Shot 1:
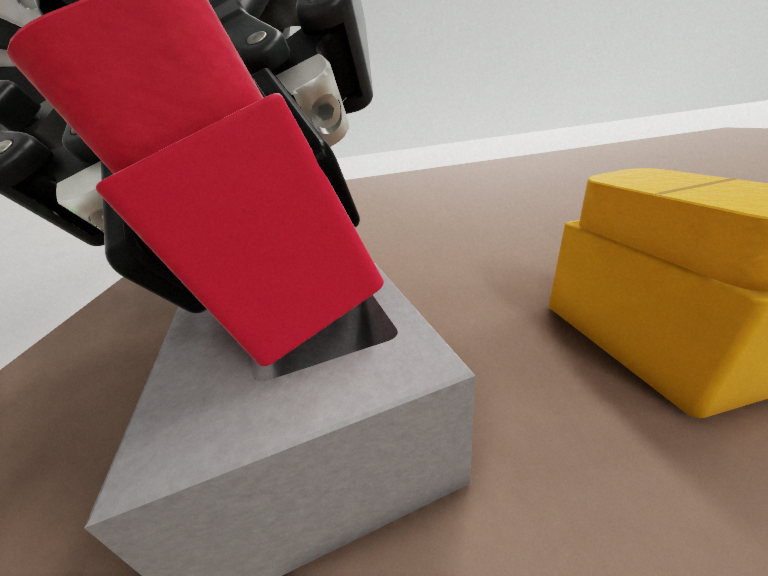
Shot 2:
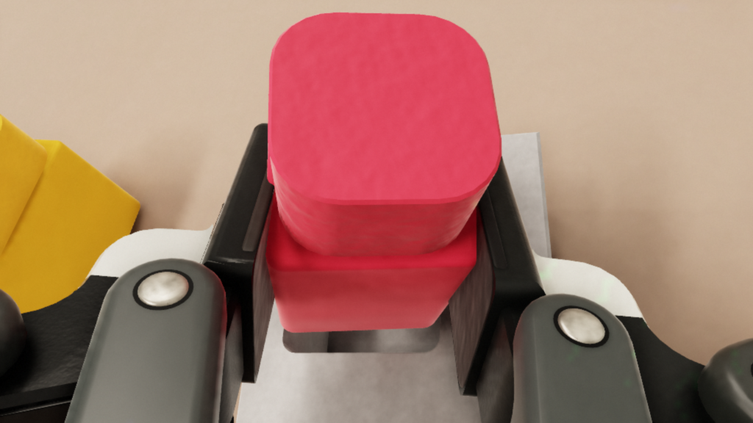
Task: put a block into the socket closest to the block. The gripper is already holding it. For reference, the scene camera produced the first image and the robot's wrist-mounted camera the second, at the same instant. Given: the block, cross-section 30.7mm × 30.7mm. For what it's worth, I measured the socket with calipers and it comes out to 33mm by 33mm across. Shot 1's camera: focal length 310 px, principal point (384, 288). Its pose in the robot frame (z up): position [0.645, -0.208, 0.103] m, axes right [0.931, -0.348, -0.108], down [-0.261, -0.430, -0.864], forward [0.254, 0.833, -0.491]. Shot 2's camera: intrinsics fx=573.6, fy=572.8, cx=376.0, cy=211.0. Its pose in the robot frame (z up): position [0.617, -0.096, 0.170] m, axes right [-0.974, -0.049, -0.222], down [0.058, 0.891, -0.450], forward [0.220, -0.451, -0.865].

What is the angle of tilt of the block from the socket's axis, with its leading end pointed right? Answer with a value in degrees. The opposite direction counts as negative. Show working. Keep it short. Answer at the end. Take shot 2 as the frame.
Leading end at (356, 255)
50 mm back along its center line: (380, 124)
If it were straight, that would be at (258, 106)
The difference has a component of 118.3 px right
At about 7.65 px/mm, that's 118.3 / 7.65 = 15.5 mm
Its tail end leans asin(15.5 / 50) = 18° that way, so its leading end points left
Answer: -18

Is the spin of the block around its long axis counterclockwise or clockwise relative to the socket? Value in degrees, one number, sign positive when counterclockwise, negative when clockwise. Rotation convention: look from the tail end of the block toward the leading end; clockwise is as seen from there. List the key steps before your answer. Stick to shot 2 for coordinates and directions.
Across its leading end, its midline runs from (280, 257) to (430, 254)
Matched to the socket, that would run from (280, 250) to (431, 261)
So it's rolled about 6° counterclockwise
Answer: 6

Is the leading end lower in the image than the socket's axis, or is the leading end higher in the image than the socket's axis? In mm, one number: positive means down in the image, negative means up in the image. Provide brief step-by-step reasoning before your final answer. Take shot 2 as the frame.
Leading end at (356, 255), socket at (362, 275)
Gap along the axis ≈ 7.3 mm
Pushed straight in, it lands at (365, 268)
Its miss has a component of 6.5 px up in the image
Scale that way ≈ 4.37 px/mm
Offset = 6.5 / 4.37 = 1.5 mm
Answer: -1.5

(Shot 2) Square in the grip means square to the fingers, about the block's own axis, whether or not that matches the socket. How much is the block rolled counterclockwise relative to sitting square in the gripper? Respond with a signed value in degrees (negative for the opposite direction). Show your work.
Across its leading end, its midline runs from (280, 257) to (430, 254)
Square in the fingers, that would run from (281, 248) to (431, 262)
So it's rolled about 7° counterclockwise
Answer: 7

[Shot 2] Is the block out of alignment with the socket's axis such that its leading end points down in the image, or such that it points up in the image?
Up

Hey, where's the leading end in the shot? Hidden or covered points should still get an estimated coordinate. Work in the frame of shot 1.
(311, 299)

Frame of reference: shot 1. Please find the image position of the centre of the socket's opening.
(318, 319)

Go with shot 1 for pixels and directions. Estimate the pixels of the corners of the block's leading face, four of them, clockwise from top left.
(252, 310), (344, 251), (389, 284), (261, 373)

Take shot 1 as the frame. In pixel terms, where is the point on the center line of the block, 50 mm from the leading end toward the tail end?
(148, 71)

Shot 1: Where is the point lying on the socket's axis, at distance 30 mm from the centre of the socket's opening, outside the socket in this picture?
(288, 204)

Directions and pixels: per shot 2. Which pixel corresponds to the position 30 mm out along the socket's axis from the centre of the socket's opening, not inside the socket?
(319, 212)

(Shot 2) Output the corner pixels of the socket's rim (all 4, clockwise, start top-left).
(298, 211), (439, 202), (439, 352), (280, 353)

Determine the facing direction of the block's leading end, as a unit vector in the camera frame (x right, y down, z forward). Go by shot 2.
[-0.09, 0.40, 0.91]

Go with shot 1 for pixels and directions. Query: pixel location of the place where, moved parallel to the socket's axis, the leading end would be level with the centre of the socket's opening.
(317, 323)
